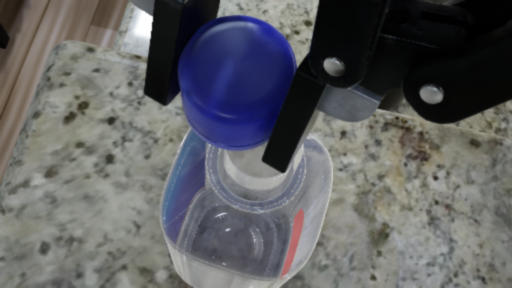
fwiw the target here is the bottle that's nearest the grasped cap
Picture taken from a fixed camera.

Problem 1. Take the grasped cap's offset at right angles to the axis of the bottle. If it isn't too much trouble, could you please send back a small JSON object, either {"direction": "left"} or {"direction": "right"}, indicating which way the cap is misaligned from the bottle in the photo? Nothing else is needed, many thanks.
{"direction": "left"}
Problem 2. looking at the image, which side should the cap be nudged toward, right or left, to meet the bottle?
right
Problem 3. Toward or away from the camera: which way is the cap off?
Away from the camera
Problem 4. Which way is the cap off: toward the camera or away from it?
Away from the camera, 8 mm.
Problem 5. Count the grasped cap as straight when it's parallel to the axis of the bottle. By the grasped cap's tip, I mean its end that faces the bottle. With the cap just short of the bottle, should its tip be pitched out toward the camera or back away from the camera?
Out toward the camera
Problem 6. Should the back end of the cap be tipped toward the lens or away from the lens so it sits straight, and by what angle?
Away from the lens, 3°
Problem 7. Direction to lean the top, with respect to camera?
Away from the camera.
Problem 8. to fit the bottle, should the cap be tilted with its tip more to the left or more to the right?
left
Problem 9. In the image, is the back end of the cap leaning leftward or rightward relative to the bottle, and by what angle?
Leftward, 2°
